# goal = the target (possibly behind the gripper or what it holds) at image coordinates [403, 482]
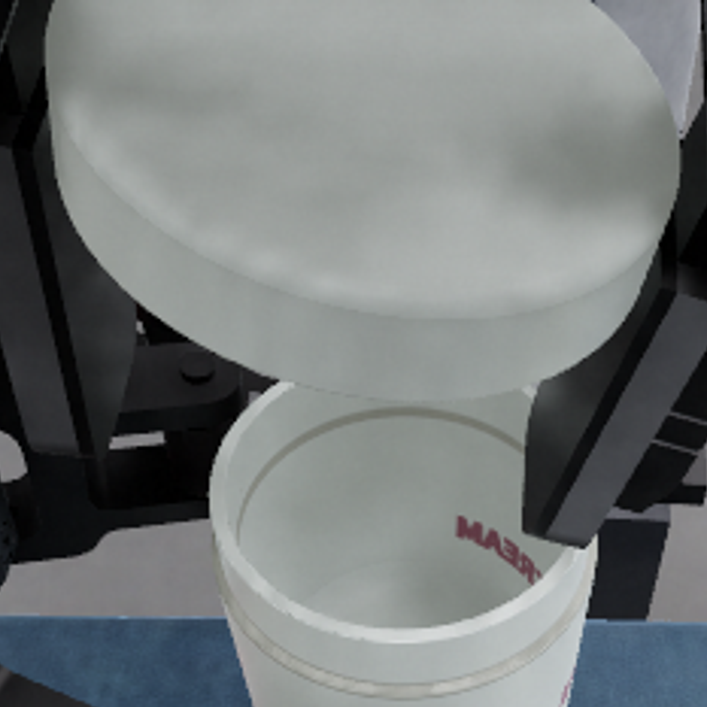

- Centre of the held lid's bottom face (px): (365, 182)
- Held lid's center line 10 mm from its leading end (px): (381, 78)
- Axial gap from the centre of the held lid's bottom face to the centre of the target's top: 39.1 mm
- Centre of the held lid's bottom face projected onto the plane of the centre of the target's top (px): (383, 479)
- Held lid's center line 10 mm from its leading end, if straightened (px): (359, 75)

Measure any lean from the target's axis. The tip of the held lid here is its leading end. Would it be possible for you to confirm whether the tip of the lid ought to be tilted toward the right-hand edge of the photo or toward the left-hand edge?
It ought to be tilted toward the right-hand edge.

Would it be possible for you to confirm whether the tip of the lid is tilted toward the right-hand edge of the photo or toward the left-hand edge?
It is tilted toward the left-hand edge.
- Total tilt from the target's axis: 10 degrees
